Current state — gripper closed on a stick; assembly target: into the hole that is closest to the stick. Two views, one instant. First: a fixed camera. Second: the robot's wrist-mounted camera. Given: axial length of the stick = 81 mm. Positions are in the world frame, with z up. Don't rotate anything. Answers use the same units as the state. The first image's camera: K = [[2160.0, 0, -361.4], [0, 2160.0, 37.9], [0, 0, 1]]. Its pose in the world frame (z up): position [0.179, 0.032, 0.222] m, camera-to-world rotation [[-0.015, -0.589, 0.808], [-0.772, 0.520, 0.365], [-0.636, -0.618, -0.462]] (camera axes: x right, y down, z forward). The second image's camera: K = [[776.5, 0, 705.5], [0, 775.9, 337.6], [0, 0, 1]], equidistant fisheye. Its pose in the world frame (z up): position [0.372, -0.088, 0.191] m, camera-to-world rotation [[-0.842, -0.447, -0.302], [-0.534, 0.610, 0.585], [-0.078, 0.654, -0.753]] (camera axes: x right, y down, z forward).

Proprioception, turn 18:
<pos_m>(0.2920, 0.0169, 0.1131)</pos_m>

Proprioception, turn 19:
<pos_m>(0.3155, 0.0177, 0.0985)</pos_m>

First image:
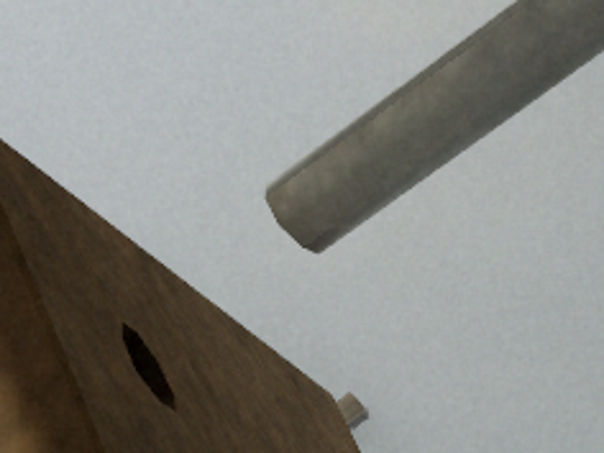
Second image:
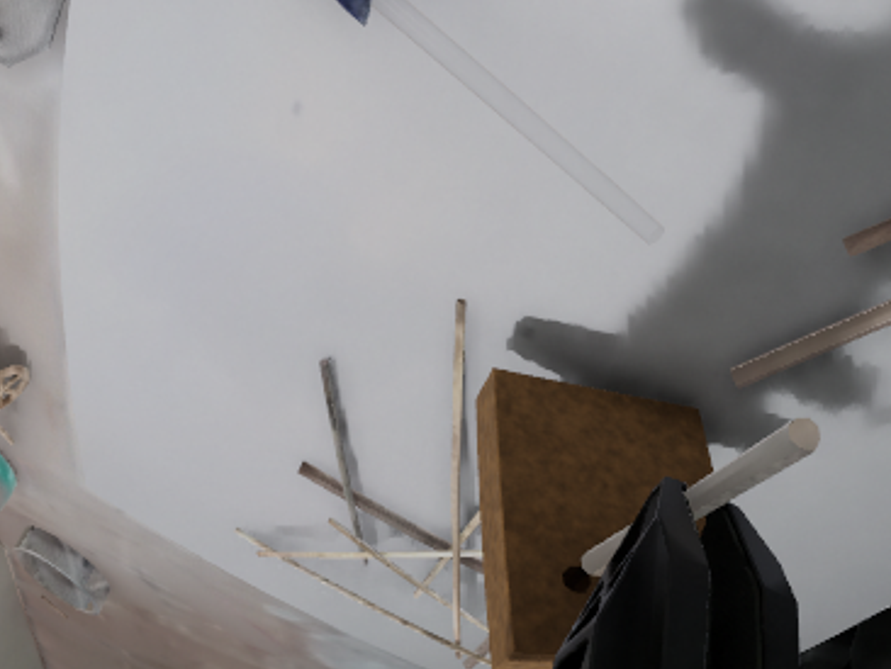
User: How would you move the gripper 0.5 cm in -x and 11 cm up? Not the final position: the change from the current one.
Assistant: (-0.0050, 0.0000, 0.1100)
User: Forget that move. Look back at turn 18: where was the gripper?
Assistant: (0.2920, 0.0169, 0.1131)
